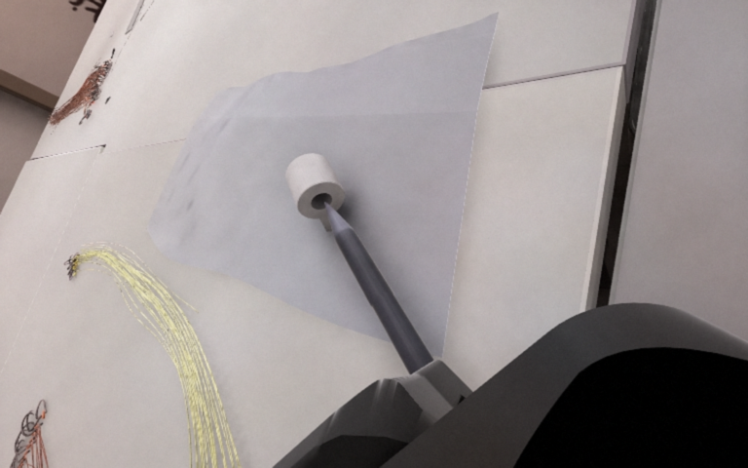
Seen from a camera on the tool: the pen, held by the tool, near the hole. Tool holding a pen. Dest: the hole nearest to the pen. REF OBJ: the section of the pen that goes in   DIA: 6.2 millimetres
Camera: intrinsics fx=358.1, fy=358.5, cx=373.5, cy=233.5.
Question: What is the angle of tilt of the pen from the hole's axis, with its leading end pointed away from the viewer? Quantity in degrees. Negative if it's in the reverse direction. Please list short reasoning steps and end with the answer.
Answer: If it were straight, the pen would be seen about 47° from end-on
It's seen about 39° from end-on
Its tail end leans 47 - 39 = 8° toward the viewer, so its leading end points away from the viewer
Answer: +8

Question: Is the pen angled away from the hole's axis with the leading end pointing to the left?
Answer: Yes

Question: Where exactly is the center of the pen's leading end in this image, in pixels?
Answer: (325, 202)

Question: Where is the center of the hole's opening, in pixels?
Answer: (321, 201)

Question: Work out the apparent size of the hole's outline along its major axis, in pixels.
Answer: 22

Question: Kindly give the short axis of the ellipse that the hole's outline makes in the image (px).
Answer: 15

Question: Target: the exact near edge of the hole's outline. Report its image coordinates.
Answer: (318, 194)

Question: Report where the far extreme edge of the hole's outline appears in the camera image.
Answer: (324, 208)

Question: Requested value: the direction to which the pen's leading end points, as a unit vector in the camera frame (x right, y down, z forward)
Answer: [-0.41, -0.61, 0.68]

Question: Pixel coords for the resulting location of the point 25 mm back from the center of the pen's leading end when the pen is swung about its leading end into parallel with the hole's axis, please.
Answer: (344, 243)

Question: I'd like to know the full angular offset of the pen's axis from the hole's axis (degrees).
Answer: 9
